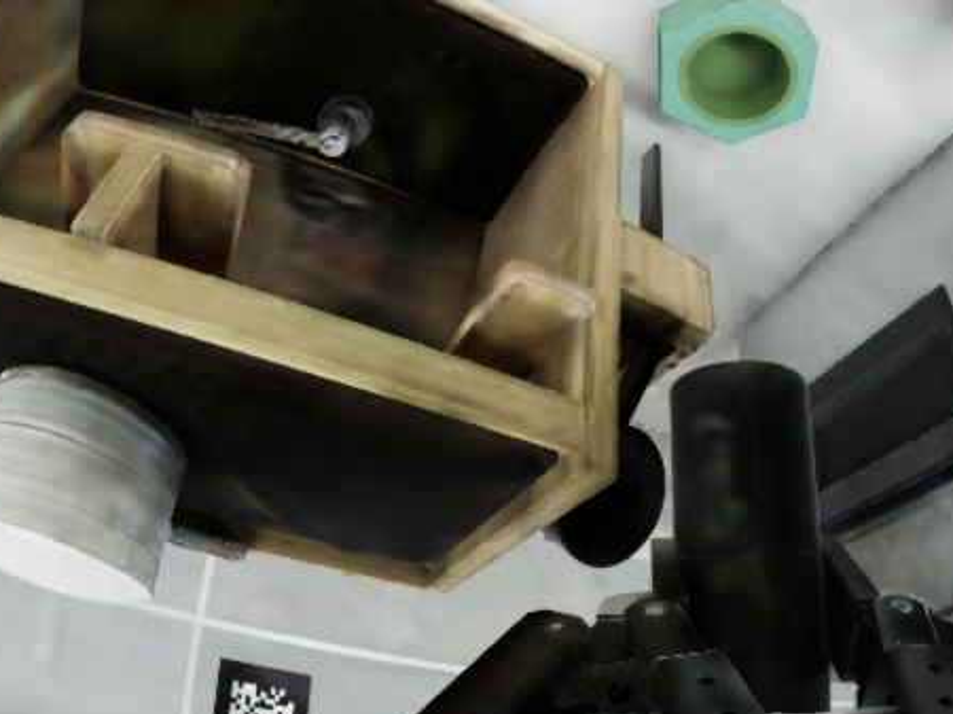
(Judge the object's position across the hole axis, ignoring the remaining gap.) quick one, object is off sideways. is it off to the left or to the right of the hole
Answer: to the left

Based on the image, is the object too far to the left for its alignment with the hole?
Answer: Yes

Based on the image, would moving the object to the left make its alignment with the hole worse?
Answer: Yes

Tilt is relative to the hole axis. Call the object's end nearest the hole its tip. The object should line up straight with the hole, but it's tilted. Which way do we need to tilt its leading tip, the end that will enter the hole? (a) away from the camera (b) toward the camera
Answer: a

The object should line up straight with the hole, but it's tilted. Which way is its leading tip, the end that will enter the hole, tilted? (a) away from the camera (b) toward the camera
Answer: b

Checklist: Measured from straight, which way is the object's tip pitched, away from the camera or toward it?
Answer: The tip is pitched 11.1° toward the camera.

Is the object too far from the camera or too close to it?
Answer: Too far from the camera, by 20.2 mm.

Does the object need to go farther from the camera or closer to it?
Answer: Closer to the camera, by 20.2 mm.

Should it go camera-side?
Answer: Yes.

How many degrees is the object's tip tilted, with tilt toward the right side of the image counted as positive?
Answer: 2.8°

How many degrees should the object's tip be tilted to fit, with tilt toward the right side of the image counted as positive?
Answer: -2.8°
